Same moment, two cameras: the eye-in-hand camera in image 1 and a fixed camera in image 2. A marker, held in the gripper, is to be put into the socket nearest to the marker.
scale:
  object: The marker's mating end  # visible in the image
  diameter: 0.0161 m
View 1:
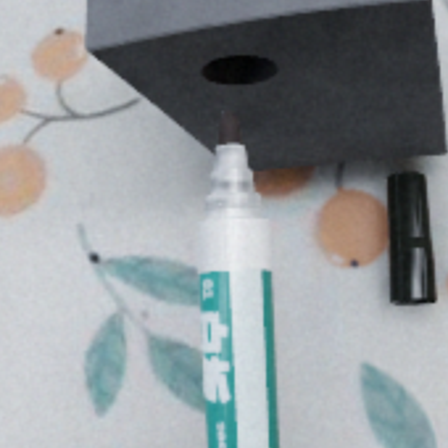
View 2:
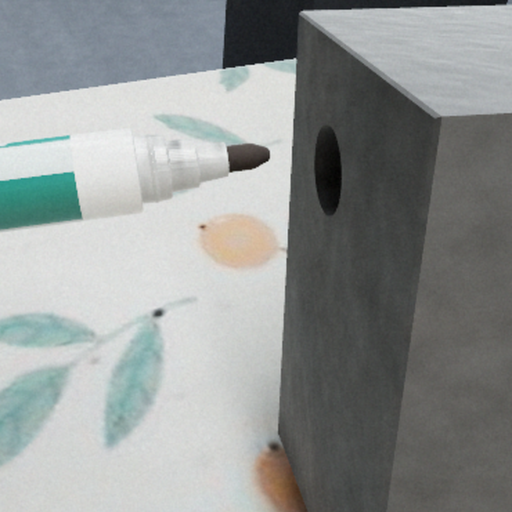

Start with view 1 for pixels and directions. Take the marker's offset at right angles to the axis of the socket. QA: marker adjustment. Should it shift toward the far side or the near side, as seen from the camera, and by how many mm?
Far side, 2.8 mm
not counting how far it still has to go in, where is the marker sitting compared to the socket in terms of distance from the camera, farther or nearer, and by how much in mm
nearer, 2.8 mm
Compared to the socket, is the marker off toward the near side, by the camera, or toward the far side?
Toward the near side, 2.8 mm.
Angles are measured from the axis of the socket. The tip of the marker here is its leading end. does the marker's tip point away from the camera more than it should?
no
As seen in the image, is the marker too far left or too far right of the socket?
Too far left
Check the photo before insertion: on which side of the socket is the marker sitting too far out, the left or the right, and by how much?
The left, 2.9 mm
